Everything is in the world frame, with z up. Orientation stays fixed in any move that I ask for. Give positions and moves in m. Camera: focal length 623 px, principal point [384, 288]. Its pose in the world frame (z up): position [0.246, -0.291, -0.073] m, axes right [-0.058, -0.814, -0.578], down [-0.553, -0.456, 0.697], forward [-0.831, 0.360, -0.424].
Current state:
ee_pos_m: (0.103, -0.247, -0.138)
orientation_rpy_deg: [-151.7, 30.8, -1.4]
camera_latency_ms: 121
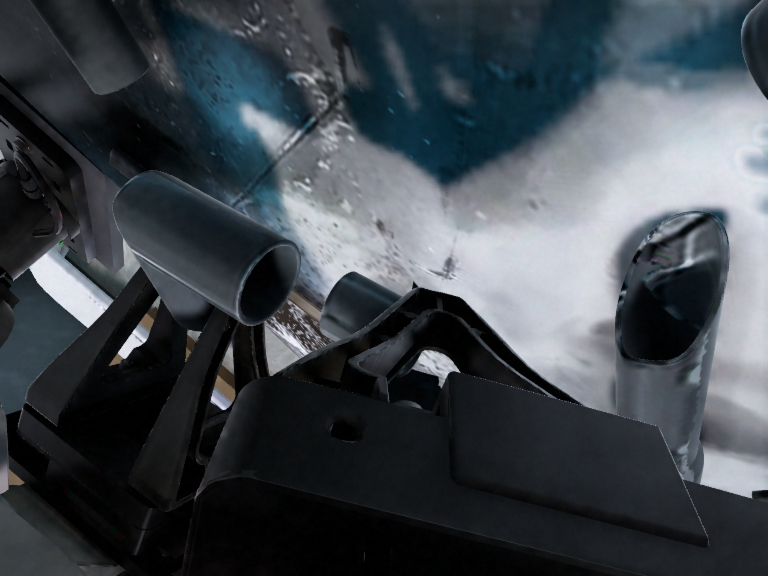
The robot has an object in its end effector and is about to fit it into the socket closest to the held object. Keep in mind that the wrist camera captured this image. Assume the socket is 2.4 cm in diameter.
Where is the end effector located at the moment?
(0.103, -0.247, -0.138)

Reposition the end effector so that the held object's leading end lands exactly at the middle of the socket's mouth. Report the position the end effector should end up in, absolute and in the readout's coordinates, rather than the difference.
(0.097, -0.223, -0.135)
